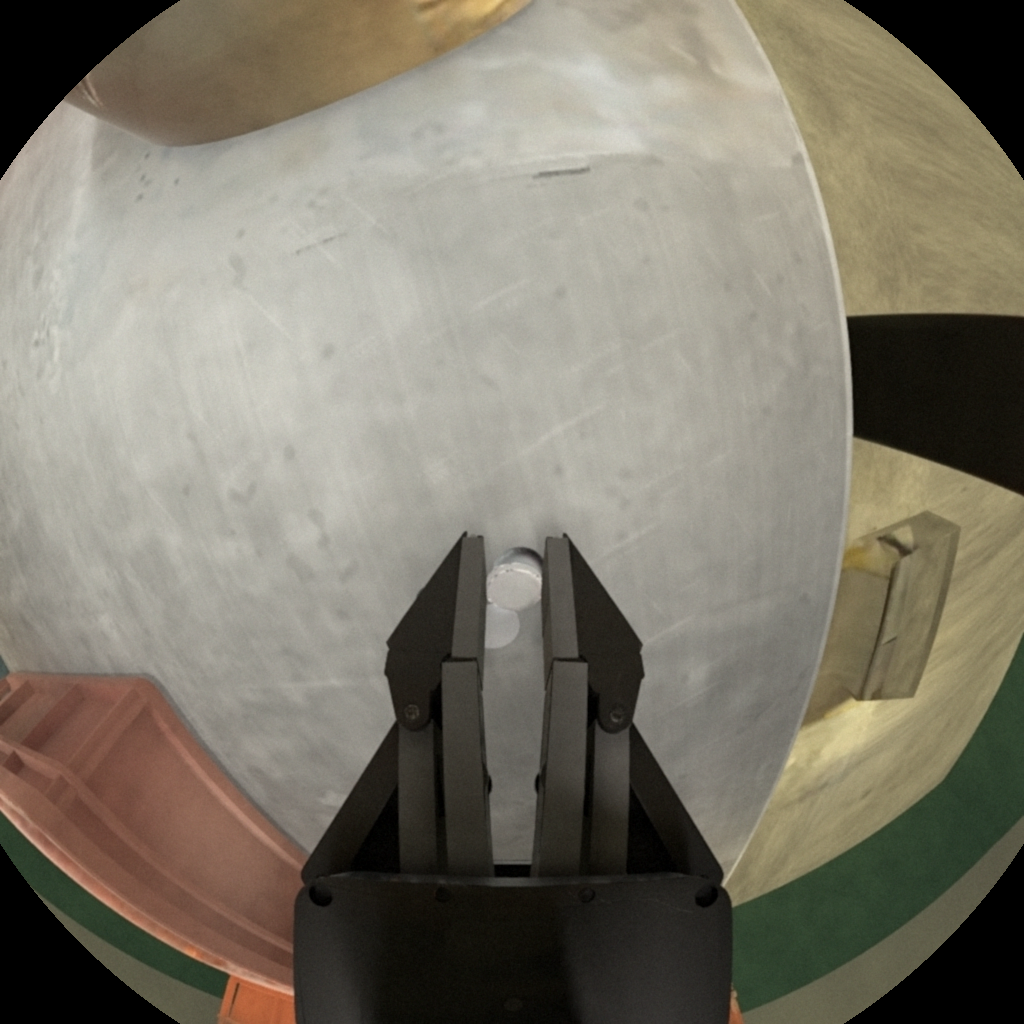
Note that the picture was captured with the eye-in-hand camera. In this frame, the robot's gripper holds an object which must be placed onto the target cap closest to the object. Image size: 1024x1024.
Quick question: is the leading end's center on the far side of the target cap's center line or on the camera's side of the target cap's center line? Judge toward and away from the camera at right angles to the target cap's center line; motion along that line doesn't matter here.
Camera's side
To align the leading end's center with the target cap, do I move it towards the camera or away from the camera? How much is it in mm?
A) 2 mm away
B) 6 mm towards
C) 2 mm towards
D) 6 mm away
A
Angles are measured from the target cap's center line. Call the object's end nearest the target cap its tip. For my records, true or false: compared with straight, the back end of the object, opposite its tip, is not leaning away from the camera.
False
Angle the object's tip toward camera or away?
away
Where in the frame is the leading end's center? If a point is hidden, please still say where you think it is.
(514, 585)
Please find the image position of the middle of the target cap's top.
(520, 574)
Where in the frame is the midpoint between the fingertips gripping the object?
(514, 567)
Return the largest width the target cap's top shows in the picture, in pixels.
55 px
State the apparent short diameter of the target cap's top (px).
48 px
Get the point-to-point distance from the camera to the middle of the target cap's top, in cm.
14.9 cm
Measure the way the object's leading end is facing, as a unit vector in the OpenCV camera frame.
[-0.04, -0.51, 0.86]
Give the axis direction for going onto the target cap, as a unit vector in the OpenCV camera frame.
[-0.04, -0.32, 0.95]
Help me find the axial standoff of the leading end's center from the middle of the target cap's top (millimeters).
11 mm
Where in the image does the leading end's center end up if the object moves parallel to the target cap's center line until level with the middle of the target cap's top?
(512, 570)
